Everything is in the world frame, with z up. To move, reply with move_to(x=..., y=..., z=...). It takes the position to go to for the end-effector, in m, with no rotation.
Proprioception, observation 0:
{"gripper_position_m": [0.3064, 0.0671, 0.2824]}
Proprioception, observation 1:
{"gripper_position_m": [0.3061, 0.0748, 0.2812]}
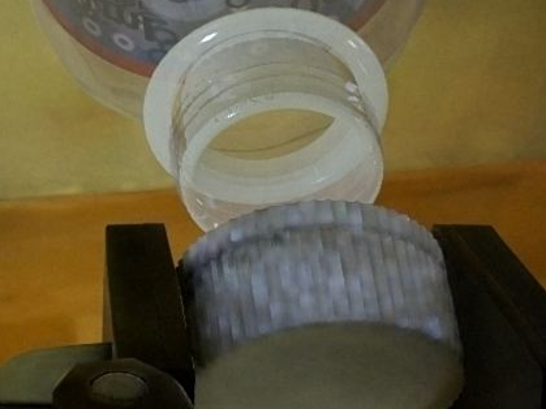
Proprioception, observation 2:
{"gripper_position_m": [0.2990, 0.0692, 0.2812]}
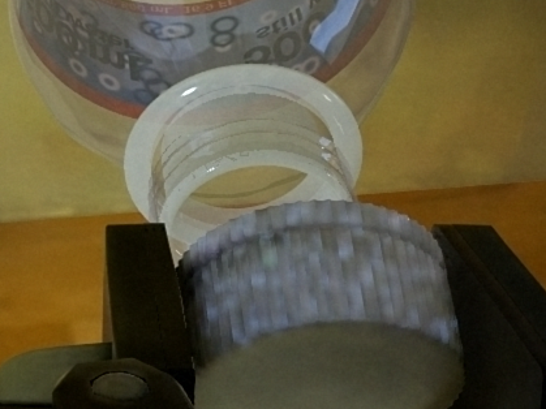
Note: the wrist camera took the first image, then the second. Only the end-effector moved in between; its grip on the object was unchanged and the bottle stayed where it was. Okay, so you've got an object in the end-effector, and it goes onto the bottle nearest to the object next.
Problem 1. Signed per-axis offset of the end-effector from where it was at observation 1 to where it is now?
[-0.0071, -0.0056, 0.0000]
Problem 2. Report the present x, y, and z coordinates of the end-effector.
[0.2990, 0.0692, 0.2812]
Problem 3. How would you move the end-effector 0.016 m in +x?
move_to(x=0.3150, y=0.0692, z=0.2812)
